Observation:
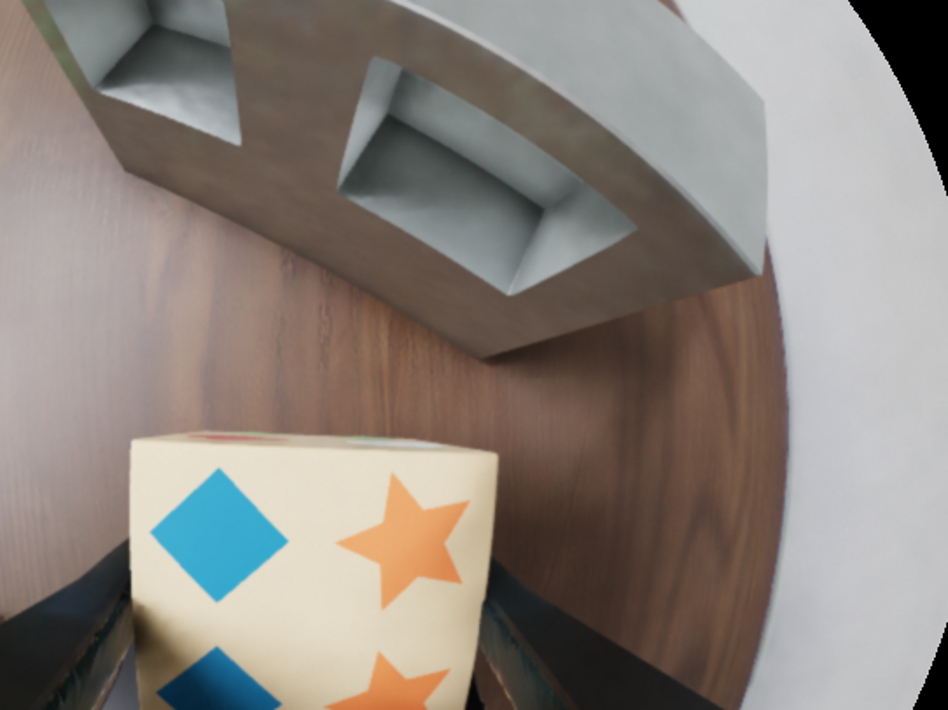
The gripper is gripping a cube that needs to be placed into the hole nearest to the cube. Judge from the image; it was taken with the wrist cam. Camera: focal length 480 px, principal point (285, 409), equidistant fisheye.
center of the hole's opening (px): (462, 200)
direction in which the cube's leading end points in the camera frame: [0.04, -1.00, 0.02]
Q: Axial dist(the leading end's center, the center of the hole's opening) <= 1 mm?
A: no
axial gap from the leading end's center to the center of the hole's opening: 55 mm
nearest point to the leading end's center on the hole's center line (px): (330, 447)
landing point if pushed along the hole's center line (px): (444, 196)
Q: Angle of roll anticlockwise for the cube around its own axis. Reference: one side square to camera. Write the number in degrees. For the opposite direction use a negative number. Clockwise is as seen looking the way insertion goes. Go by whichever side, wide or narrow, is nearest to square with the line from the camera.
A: -2
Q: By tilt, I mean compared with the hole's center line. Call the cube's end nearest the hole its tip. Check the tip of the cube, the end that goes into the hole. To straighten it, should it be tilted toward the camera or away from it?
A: Away from it
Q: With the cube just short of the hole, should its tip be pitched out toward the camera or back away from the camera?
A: Back away from the camera
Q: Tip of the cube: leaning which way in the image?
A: Left
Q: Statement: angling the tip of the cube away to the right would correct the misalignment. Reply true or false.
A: true
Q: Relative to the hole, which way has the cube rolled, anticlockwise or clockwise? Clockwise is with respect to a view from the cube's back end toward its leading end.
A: anticlockwise
